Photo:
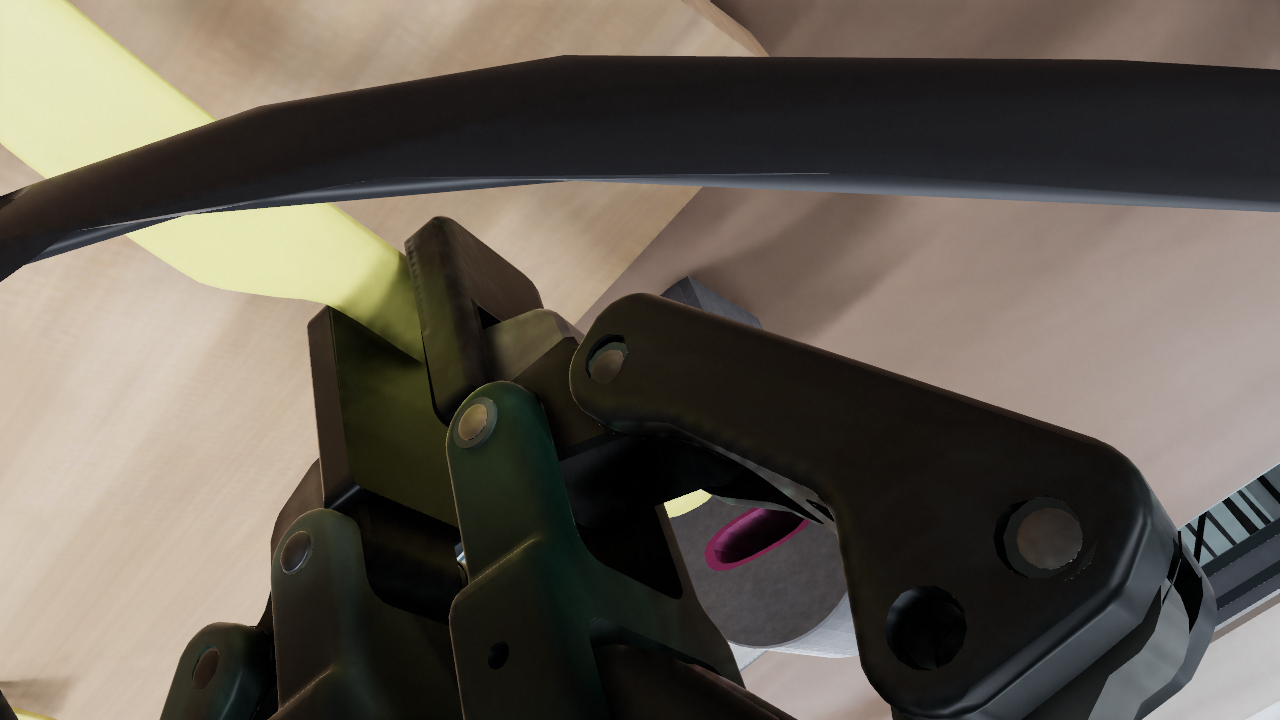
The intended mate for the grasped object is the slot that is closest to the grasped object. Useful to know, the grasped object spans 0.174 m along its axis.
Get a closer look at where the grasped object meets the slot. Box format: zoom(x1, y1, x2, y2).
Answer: zoom(620, 430, 830, 640)
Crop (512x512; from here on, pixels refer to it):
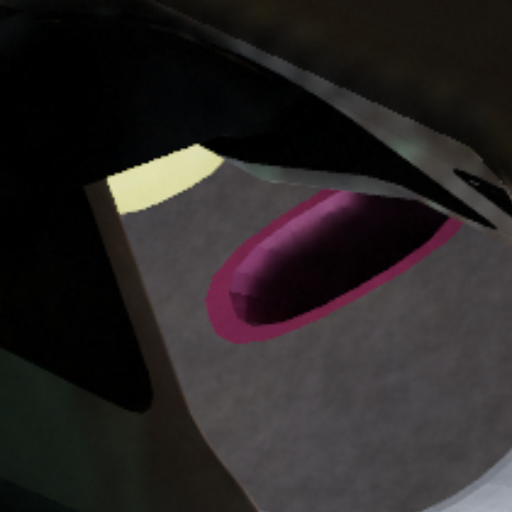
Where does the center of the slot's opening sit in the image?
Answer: x=340, y=243
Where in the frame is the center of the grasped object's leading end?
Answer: x=179, y=180
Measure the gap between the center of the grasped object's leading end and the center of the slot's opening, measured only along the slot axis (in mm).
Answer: 22.2 mm
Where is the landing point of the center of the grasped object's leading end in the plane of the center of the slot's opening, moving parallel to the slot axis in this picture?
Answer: x=315, y=221
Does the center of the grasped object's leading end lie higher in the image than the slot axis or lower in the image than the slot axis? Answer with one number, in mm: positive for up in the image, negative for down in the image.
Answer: 1.3
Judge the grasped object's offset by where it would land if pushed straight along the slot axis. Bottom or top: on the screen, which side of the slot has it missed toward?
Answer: top
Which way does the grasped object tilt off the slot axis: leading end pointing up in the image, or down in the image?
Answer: down
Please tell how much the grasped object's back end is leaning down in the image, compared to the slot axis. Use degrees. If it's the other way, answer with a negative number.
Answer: -11
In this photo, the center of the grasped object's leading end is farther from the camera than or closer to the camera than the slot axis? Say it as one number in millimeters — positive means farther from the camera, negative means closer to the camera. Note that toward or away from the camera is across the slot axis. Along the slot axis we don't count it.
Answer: 3.3
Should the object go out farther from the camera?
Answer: No
